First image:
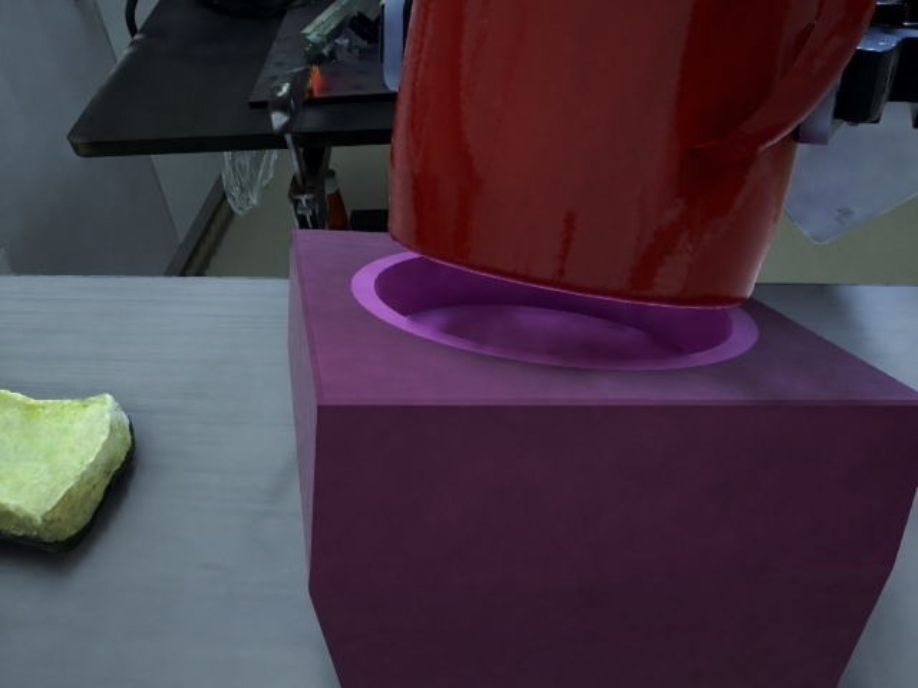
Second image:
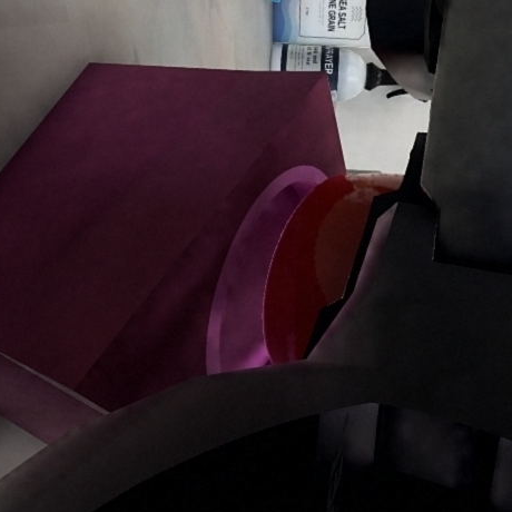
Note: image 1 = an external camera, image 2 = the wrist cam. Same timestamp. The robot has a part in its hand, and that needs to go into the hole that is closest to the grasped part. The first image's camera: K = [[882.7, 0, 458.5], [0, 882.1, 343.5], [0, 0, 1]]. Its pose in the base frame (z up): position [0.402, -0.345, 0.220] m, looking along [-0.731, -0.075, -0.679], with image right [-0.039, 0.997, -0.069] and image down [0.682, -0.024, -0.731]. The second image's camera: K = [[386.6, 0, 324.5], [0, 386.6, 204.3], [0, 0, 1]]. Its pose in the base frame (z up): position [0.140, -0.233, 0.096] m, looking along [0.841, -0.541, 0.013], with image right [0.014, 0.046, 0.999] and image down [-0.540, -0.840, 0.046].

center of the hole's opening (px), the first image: [549, 295]
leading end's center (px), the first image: [561, 269]
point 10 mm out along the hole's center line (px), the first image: [555, 253]
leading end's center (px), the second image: [327, 275]
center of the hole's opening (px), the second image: [293, 290]
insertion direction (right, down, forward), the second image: [-0.90, -0.14, 0.40]
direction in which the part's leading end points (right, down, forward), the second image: [-0.84, -0.14, 0.52]
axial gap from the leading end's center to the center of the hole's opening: 9.1 mm
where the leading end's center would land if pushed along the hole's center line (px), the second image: [306, 270]
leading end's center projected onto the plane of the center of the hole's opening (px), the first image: [555, 309]
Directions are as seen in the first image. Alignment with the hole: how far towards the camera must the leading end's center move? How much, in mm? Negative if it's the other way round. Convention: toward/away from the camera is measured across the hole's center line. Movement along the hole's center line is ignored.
-10.9
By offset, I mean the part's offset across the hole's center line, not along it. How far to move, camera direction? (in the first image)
10.9 mm away from the camera.
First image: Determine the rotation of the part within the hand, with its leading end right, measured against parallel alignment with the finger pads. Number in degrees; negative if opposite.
-1
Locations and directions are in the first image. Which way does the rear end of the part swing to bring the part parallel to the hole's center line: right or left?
left
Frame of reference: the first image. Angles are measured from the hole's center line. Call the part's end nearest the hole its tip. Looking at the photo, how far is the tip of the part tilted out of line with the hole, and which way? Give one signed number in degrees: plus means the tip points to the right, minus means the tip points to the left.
-3°
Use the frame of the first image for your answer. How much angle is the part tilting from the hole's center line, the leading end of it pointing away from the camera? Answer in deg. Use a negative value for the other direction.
-7
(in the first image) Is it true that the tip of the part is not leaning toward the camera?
No
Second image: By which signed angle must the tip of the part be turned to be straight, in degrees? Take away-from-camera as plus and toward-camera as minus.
-8°
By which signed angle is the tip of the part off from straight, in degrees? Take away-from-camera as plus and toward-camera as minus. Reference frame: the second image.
+8°
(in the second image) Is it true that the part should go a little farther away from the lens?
No
